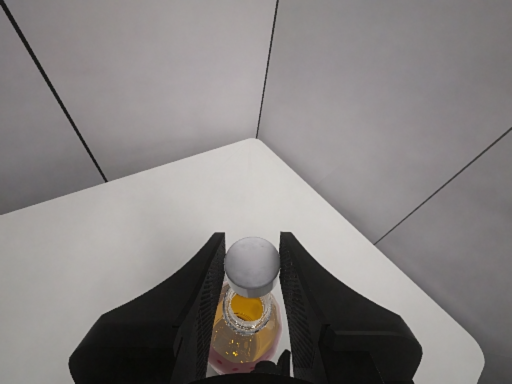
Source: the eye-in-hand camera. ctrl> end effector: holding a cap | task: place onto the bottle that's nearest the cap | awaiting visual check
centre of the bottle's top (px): (249, 297)
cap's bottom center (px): (252, 270)
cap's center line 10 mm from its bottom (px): (252, 261)
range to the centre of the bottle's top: 13.2 cm
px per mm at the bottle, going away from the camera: 1.9
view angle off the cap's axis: 26.4°
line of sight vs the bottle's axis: 15.8°
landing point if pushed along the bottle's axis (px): (251, 275)
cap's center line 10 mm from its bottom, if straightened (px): (255, 263)
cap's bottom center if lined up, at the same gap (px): (251, 293)

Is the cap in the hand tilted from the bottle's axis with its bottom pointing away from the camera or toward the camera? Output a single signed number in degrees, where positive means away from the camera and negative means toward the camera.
-2.7

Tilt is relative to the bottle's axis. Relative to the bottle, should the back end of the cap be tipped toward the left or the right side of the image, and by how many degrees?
Toward the right side, 9.4 degrees

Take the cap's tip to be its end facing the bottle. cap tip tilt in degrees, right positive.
9.4

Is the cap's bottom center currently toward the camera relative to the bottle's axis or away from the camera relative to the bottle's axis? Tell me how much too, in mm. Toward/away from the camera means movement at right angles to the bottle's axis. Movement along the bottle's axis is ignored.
11.9 mm away

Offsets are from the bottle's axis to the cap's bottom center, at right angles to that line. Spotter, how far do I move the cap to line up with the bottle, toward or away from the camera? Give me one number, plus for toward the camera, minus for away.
+11.9 mm
